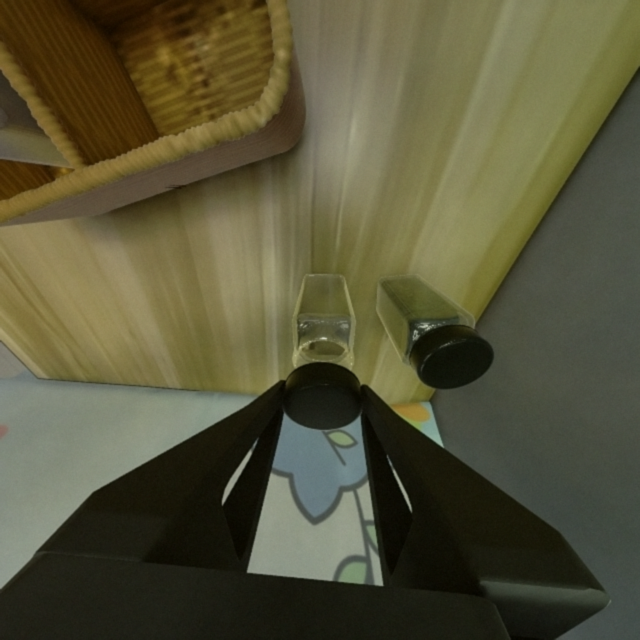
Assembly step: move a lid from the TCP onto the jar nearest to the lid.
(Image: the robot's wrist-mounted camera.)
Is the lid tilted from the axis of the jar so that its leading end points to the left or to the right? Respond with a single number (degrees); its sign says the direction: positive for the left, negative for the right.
-1
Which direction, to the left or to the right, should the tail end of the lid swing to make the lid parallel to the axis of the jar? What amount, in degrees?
1° right
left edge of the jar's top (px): [291, 361]
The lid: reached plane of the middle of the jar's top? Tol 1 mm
no
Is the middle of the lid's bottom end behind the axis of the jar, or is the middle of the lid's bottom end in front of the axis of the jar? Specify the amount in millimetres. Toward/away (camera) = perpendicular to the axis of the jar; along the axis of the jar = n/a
9.9 mm behind
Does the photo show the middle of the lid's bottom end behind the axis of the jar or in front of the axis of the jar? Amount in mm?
9.9 mm behind
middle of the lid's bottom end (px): [322, 388]
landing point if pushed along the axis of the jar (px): [322, 373]
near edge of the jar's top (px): [323, 336]
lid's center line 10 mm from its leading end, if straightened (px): [322, 404]
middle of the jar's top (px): [323, 362]
